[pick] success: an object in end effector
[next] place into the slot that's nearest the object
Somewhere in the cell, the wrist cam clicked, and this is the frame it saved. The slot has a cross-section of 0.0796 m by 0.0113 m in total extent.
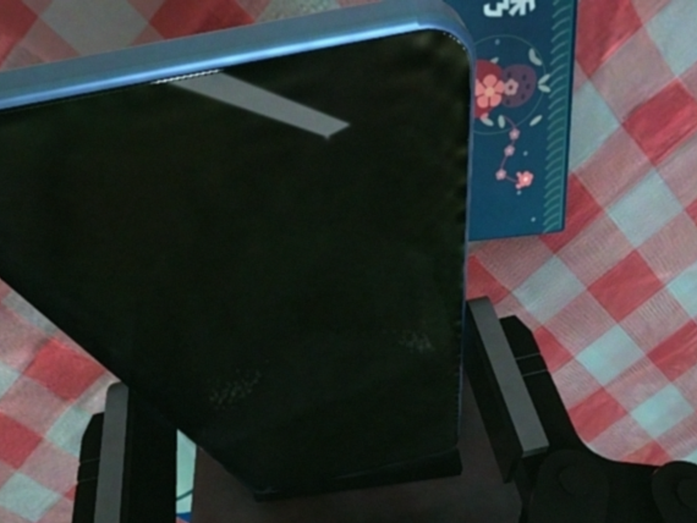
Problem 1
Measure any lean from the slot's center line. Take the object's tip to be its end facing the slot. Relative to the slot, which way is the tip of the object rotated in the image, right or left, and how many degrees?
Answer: Right, 4.0 degrees

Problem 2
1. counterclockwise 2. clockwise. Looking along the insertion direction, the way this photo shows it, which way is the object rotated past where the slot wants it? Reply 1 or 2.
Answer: 1

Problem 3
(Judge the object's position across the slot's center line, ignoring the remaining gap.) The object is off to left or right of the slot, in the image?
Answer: Right

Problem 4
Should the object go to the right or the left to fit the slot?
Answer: It should go to the left.

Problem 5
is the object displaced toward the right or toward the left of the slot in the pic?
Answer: toward the right
